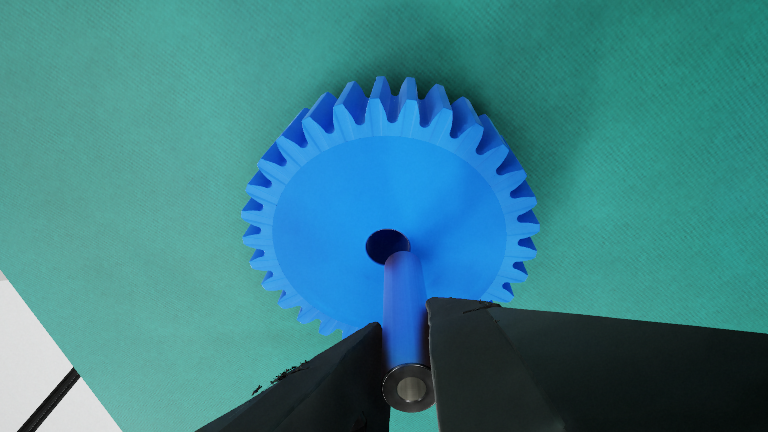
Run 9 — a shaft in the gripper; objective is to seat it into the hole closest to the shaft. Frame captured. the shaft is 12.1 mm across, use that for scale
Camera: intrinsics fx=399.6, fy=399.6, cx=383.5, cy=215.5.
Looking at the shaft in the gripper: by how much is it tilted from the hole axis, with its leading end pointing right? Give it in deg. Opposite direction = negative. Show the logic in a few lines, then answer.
Leading end at (403, 267)
50 mm back along its center line: (410, 377)
If it were straight, that would be at (401, 411)
The difference has a component of 7.2 px right
At about 4.82 px/mm, that's 7.2 / 4.82 = 1.5 mm
Its rear end leans asin(1.5 / 50) = 2° that way, so its leading end points left
=> -2
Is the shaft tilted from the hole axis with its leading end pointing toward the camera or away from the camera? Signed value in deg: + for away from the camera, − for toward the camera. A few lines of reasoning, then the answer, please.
If it were straight, the shaft would be seen about 37° from end-on
It's seen about 26° from end-on
Its rear end leans 37 - 26 = 11° toward the camera, so its leading end points away from the camera
=> 11
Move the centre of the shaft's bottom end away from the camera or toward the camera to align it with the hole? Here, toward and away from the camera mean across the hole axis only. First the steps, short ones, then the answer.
Leading end at (403, 267), hole at (387, 247)
Gap along the axis ≈ 5.9 mm
Pushed straight in, it lands at (403, 256)
Its miss has a component of 8.3 px away from the camera
Scale that way ≈ 2.47 px/mm
Offset = 8.3 / 2.47 = 3.4 mm
=> Toward
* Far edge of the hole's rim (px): (387, 265)
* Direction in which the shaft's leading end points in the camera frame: [0.01, -0.32, 0.95]
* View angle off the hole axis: 35 deg
